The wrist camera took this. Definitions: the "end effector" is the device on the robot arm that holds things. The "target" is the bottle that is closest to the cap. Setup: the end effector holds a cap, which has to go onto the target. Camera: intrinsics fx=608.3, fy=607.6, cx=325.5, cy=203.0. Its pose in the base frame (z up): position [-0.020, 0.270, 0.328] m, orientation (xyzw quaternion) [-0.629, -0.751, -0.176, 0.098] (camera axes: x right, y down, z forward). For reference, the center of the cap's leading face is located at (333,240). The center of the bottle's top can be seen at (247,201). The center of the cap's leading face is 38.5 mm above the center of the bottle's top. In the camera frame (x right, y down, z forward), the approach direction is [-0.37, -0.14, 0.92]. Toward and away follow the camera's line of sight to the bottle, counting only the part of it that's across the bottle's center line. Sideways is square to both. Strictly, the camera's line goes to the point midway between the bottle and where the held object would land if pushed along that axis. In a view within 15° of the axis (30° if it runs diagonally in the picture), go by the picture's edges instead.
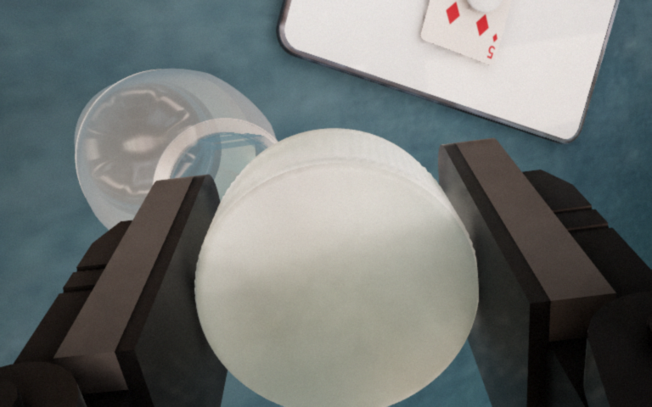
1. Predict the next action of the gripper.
Swing the cap's rear end 19 degrees toward the top of the picture and 13 degrees further from the camera, pivoting on its leading end. Move the cap 0.11 cm toward the bottom of the picture and 0.17 cm nearer to the camera. Then slide it straight on.
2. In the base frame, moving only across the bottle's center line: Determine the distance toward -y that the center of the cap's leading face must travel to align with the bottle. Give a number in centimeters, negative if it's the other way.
0.19
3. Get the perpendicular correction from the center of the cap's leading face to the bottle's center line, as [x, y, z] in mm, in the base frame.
[0.5, -1.9, 0.0]
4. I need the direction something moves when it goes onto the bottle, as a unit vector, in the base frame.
[0.00, 0.00, -1.00]
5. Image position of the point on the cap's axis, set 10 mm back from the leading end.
(335,273)
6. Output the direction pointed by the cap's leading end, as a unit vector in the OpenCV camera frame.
[-0.01, -0.33, 0.95]
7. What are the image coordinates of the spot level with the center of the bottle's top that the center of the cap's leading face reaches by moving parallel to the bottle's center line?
(257,200)
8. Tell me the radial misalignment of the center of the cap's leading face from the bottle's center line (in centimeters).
0.20
